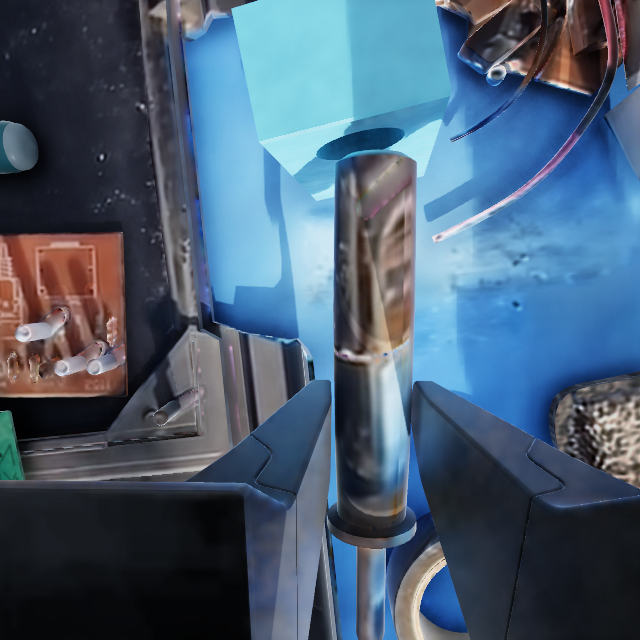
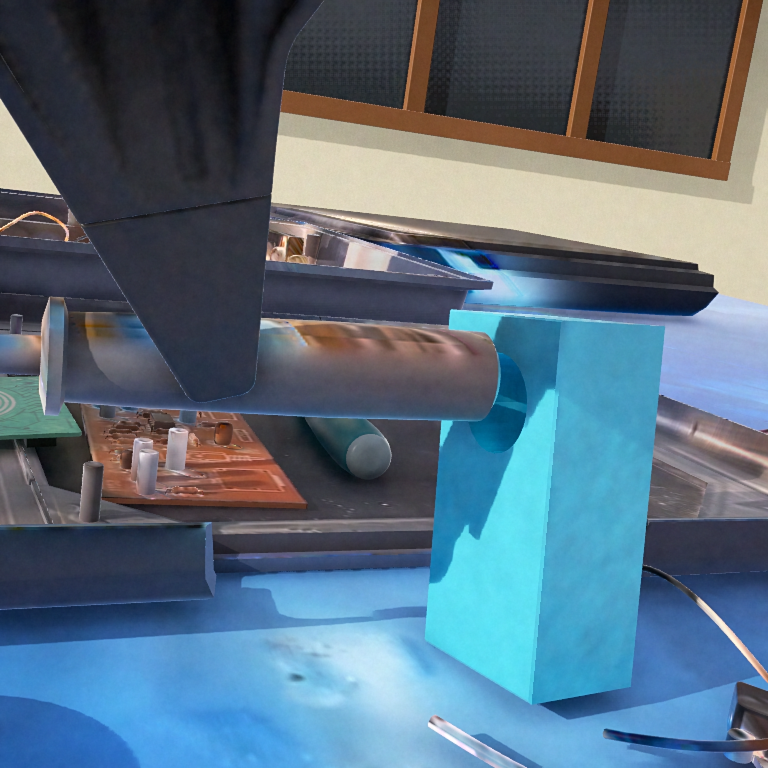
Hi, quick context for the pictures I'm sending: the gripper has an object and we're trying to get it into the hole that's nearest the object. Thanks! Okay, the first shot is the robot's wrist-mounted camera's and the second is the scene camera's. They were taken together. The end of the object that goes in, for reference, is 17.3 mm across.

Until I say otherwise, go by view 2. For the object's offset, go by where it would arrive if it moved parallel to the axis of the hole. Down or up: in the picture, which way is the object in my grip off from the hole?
up
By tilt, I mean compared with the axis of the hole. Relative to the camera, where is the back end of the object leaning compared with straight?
Away from the camera
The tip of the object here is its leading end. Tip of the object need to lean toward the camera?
No
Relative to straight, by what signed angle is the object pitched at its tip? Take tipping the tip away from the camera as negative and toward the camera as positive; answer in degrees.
+12°
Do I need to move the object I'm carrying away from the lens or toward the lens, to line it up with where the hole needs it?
I need to move it away from the lens.
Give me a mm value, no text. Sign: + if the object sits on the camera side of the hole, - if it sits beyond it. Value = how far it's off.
3.3
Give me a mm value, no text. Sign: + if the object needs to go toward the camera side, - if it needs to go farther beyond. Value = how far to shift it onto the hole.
-3.3
